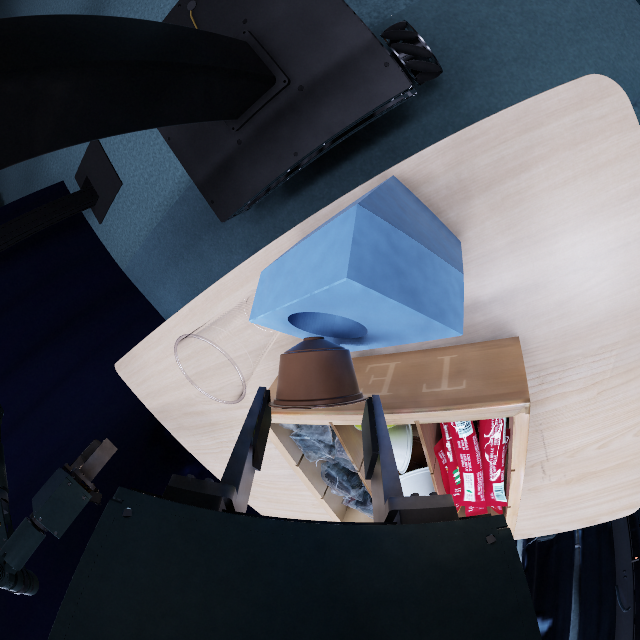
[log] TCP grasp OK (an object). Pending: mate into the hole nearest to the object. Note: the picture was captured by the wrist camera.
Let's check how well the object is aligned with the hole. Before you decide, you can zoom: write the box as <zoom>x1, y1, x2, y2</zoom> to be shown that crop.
<zoom>250, 270, 420, 440</zoom>
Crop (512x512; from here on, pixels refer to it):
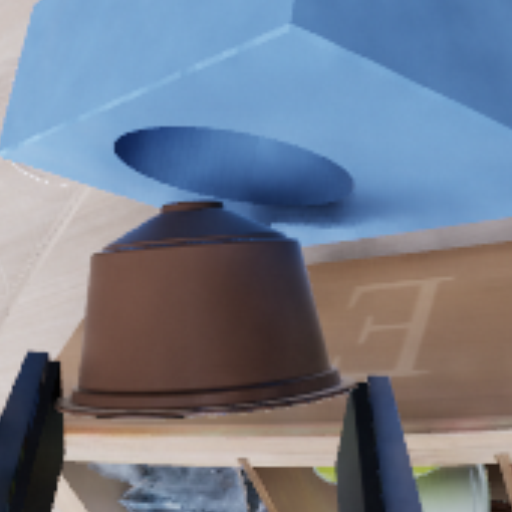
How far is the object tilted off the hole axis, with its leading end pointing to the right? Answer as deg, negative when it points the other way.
-14
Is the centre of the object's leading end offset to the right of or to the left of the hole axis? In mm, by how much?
Left, 6.4 mm
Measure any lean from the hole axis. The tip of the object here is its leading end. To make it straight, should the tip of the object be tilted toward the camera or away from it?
The tip should be tilted 9° away from the camera.
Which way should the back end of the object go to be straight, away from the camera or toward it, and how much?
Toward the camera, 9 degrees.
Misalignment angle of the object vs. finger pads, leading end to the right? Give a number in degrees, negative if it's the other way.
-8
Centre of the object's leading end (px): [191, 203]
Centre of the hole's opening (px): [233, 170]
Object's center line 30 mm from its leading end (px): [204, 367]
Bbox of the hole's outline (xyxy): [113, 126, 354, 205]
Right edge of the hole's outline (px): [352, 191]
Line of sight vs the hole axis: 74°
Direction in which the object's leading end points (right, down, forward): [-0.08, -0.99, 0.14]
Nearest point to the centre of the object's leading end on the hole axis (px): [226, 208]
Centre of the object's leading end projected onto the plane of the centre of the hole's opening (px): [198, 165]
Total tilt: 17°
